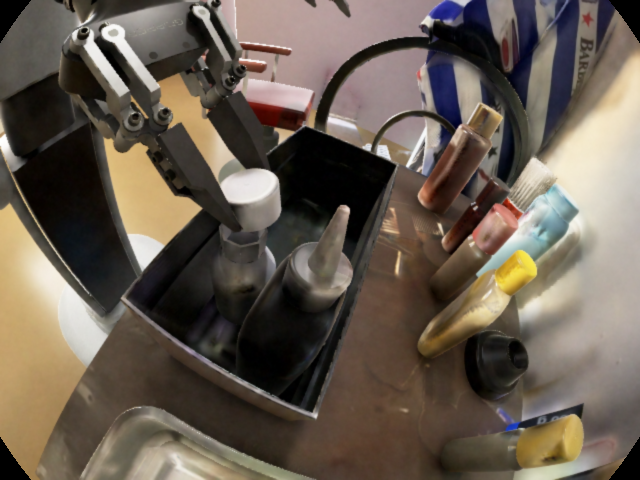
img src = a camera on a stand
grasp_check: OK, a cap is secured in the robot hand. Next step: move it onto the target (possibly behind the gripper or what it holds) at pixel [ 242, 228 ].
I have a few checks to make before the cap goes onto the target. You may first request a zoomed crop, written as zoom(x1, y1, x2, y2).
zoom(200, 170, 310, 280)
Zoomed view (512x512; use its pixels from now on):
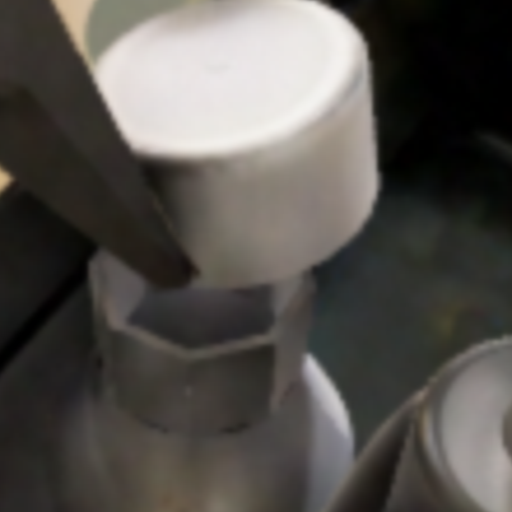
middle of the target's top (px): (200, 271)
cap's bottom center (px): (245, 195)
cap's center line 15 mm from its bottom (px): (221, 96)
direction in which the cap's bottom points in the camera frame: [0.00, 0.66, 0.75]
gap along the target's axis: 6.3 mm
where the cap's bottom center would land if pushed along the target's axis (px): (242, 231)
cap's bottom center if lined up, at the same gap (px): (200, 234)
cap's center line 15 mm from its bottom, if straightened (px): (252, 98)
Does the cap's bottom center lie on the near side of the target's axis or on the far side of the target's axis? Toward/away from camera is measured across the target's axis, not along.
far side
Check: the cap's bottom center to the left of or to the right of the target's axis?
right
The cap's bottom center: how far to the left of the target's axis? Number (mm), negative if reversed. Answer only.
-5.0
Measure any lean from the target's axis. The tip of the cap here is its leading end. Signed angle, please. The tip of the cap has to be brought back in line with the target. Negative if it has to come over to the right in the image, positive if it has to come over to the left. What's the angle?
13°
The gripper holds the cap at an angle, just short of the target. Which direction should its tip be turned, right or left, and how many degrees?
Left, 13 degrees
